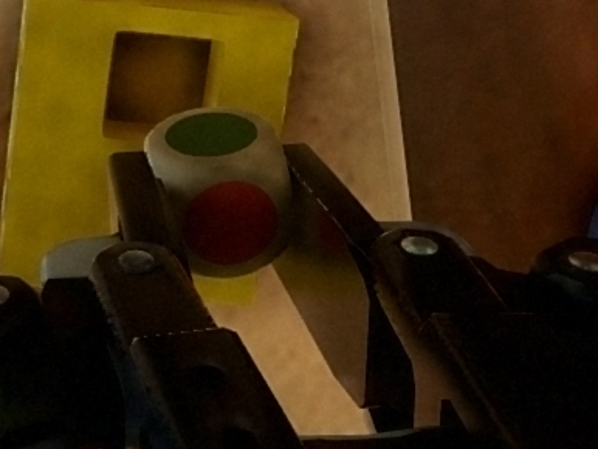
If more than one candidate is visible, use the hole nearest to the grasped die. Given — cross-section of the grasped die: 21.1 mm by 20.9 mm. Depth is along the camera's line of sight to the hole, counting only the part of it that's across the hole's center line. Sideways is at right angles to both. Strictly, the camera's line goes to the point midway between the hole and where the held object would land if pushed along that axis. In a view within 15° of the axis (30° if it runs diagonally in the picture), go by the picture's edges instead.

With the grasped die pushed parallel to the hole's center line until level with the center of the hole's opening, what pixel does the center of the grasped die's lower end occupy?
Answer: (182, 120)
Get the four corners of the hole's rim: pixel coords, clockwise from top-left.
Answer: (114, 29), (226, 40), (210, 148), (100, 138)
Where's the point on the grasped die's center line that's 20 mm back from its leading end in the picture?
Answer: (227, 219)
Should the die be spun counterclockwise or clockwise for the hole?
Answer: Clockwise
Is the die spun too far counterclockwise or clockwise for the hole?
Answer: Counterclockwise
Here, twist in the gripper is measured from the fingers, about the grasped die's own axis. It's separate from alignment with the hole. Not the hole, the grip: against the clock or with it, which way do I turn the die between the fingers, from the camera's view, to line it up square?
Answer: with
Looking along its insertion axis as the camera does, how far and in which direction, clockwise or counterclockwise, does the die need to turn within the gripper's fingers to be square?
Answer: It needs to turn 6° clockwise in the fingers.
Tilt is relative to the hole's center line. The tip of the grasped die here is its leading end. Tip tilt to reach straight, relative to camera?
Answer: 7° away from the camera.
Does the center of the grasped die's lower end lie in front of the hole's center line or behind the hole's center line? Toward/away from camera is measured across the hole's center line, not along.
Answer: behind
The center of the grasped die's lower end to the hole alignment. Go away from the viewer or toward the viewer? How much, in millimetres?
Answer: toward, 7 mm
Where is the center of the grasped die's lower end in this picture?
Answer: (203, 159)
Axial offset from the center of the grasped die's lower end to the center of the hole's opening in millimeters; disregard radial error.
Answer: 23 mm
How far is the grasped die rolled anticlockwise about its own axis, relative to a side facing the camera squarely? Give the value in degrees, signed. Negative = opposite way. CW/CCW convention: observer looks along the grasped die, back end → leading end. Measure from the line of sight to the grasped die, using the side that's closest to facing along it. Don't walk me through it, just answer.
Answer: -15
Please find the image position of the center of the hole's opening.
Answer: (163, 89)
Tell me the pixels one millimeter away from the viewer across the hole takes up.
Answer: 4.9
